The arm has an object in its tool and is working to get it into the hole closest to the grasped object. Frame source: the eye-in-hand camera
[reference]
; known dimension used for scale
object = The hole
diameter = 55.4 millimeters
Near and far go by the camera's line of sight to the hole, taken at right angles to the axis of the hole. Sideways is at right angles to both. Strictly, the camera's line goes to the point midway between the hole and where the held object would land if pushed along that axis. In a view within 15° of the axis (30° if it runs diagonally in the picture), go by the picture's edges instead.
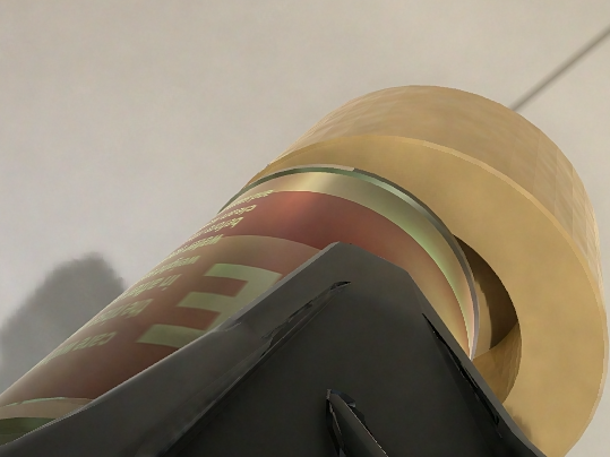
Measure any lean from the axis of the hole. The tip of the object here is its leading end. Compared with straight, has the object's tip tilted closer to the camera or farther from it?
Farther from the camera.
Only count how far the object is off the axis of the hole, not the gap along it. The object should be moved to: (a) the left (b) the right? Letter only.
b
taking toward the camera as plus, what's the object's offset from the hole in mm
+13.7 mm
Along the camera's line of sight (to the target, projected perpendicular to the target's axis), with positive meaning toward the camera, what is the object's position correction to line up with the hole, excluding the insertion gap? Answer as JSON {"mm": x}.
{"mm": -13.7}
